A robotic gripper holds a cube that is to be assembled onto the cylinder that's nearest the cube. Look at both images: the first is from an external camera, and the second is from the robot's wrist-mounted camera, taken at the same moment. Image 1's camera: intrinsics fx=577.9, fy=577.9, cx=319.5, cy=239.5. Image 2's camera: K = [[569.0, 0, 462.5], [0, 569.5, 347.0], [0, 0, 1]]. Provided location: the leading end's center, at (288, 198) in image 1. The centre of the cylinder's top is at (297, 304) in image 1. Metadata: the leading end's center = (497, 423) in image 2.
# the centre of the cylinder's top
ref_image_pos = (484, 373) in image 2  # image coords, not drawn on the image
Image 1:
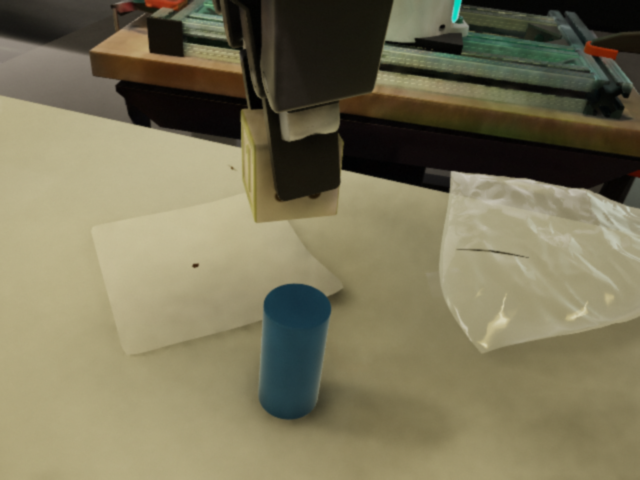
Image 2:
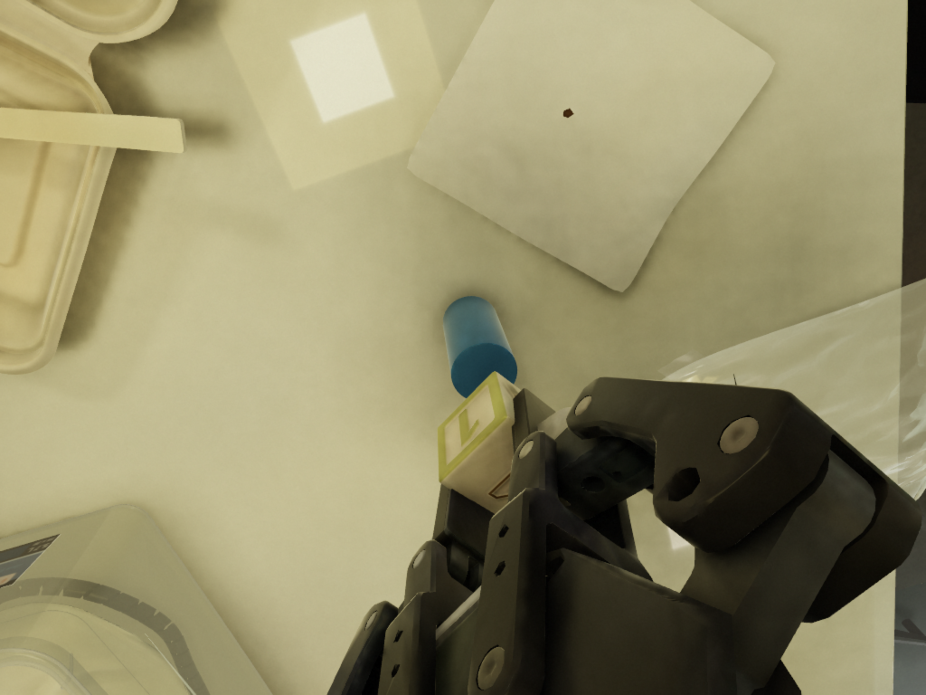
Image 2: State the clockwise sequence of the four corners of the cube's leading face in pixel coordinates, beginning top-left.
(493, 368), (559, 418), (502, 473), (436, 428)

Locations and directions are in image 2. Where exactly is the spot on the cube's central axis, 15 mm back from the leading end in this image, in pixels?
(503, 448)

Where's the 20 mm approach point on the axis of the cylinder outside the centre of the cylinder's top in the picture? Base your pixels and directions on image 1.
(301, 268)

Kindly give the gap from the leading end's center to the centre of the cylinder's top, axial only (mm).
51.0

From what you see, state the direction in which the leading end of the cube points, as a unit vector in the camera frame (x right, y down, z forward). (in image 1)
[-0.08, 0.80, 0.60]

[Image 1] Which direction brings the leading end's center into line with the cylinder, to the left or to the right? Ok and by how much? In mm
7.6 mm right

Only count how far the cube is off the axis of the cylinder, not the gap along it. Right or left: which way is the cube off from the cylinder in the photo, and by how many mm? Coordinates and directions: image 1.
Left, 7.6 mm

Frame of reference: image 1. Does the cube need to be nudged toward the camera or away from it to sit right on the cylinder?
Toward it

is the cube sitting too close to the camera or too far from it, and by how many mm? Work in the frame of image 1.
too far from the camera, 2.3 mm

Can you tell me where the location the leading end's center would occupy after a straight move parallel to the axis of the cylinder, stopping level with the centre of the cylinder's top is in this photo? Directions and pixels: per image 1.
(280, 299)

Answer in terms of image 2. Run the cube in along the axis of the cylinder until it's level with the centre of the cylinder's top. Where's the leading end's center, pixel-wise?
(479, 358)

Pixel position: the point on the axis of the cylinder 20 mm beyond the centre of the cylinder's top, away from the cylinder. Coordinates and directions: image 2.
(491, 397)

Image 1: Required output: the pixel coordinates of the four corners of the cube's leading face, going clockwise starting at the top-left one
(240, 181), (317, 175), (339, 216), (255, 224)
